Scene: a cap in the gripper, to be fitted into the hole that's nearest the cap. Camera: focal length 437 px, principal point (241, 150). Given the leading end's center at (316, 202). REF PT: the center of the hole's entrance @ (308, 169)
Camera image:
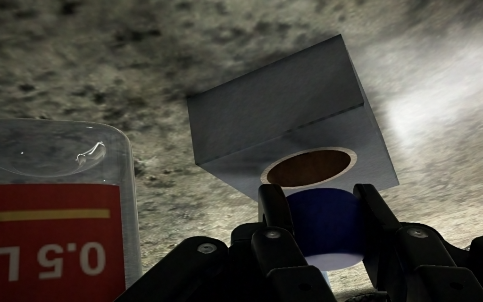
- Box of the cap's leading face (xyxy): [276, 186, 358, 216]
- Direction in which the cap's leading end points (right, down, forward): [-0.02, -0.88, 0.47]
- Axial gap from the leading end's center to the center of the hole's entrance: 13 mm
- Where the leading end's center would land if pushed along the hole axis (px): (308, 170)
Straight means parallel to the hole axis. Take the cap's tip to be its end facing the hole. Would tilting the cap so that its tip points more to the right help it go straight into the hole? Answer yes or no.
no
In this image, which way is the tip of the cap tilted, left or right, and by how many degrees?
Right, 8 degrees
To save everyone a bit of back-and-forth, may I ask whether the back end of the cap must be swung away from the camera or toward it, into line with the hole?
Away
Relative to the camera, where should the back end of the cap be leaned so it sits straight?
Away from the camera
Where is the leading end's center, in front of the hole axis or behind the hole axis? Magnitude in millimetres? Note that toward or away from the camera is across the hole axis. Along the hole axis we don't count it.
0 mm
